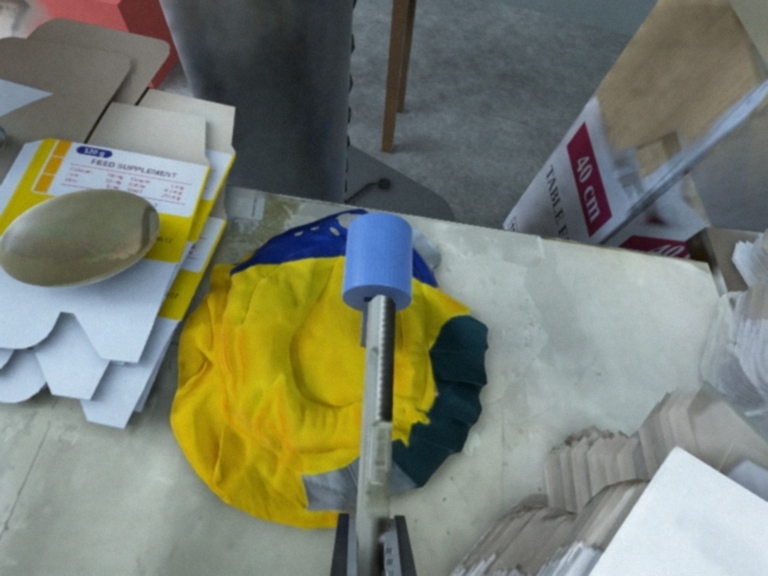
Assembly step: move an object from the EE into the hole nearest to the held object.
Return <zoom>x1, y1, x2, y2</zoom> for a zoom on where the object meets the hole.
<zoom>320, 250, 460, 390</zoom>
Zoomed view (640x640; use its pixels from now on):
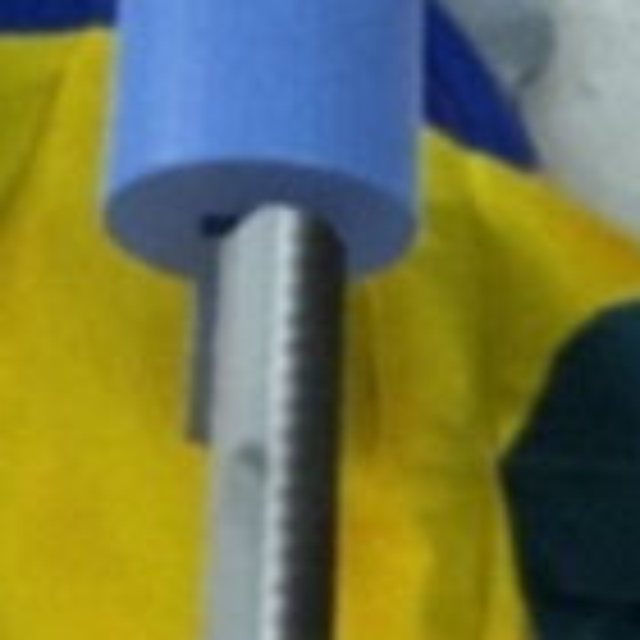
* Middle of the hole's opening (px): (259, 229)
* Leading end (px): (285, 216)
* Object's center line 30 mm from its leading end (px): (271, 552)
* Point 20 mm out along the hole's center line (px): (249, 434)
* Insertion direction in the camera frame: [0.04, -0.90, 0.44]
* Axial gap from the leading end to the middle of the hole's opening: 2.2 mm
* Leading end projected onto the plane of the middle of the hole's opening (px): (286, 194)
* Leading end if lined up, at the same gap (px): (258, 251)
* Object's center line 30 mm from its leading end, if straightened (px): (271, 548)
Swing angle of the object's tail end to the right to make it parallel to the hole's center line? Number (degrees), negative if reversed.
0
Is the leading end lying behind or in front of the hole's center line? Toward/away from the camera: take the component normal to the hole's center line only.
In front
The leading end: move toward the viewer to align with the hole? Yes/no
No
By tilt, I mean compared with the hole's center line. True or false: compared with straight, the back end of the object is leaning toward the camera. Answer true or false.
false
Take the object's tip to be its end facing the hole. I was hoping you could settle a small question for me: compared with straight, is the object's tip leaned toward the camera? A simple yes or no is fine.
Yes
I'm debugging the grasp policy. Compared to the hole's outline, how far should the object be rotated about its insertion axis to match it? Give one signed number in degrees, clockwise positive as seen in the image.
-15°
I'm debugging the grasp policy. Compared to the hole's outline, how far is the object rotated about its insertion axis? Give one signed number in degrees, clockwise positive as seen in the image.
15°
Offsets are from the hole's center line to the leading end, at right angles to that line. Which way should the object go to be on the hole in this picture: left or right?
left
